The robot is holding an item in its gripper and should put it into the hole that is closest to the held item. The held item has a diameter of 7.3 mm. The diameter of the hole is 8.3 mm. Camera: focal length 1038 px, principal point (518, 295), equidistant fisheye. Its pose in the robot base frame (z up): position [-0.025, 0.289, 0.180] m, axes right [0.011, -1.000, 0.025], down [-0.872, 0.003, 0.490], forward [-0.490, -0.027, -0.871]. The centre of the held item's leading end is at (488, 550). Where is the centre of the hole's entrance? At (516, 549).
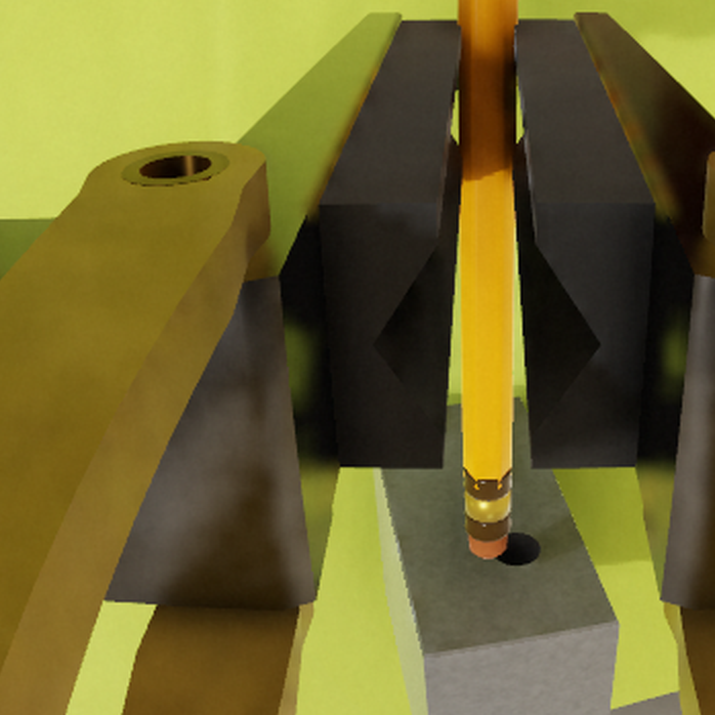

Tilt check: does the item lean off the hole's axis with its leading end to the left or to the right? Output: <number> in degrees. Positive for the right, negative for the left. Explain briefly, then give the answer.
Leading end at (488, 550)
50 mm back along its center line: (487, 281)
If it were straight, that would be at (485, 279)
The difference has a component of 1.4 px to the right
At about 7.41 px/mm, that's 1.4 / 7.41 = 0.2 mm
Its back end leans asin(0.2 / 50) = 0° that way
Final answer: 0
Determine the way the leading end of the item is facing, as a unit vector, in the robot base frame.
[-1.00, 0.00, -0.01]
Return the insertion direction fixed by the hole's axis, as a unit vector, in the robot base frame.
[-1.00, 0.00, 0.00]
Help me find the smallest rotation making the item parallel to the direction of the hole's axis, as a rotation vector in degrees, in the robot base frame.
[0, 1, 0]
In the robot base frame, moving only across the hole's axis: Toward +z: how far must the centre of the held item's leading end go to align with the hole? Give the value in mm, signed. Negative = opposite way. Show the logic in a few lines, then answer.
Move to the right ≈ 4.7 mm, along [0.00, -1.00, 0.01]
Move away from the viewer ≈ 6.5 mm, along [0.00, -0.01, -1.00]
z: 4.7 × 0.01 + 6.5 × -1.0 = -6.5 mm
Final answer: -6.5
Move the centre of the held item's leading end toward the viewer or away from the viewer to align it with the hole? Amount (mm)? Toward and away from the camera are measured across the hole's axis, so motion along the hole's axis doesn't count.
6.5 mm away
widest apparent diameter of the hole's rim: 49 px
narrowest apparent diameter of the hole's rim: 33 px
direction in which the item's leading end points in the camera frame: [-0.01, 0.87, 0.50]
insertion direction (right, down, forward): [-0.01, 0.87, 0.49]
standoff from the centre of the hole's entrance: 5.7 mm
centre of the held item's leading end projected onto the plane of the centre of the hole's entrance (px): (488, 575)
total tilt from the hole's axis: 1°
